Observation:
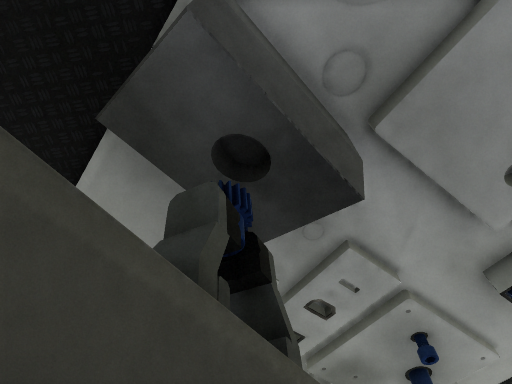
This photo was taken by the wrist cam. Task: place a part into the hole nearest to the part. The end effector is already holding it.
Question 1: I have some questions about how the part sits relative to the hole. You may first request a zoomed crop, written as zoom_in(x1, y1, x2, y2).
zoom_in(170, 110, 300, 240)
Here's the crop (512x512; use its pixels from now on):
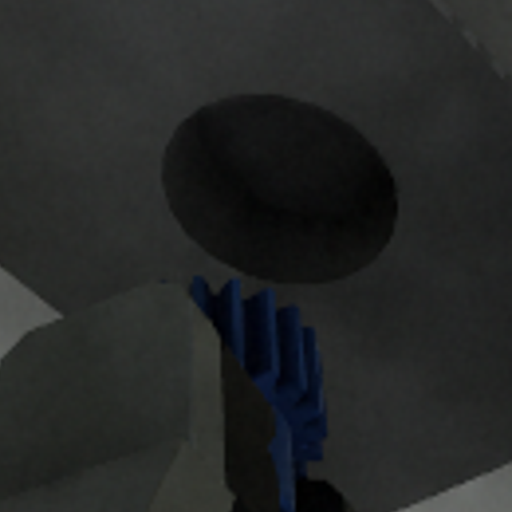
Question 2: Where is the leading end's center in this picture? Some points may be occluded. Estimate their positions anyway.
(204, 358)
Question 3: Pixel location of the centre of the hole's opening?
(278, 195)
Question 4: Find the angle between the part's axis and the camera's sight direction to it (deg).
47
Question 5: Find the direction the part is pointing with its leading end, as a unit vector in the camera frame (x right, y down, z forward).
[-0.08, -0.72, 0.69]
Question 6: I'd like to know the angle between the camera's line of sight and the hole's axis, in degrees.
41
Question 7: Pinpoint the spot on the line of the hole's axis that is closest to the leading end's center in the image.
(234, 320)
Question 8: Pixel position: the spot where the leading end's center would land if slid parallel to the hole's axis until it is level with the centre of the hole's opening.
(250, 234)
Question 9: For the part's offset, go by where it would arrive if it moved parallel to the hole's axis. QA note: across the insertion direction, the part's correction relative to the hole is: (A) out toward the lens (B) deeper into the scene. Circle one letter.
A
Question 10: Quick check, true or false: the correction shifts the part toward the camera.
True
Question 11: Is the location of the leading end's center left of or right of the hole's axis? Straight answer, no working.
Left
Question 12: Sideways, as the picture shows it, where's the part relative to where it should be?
Too far left
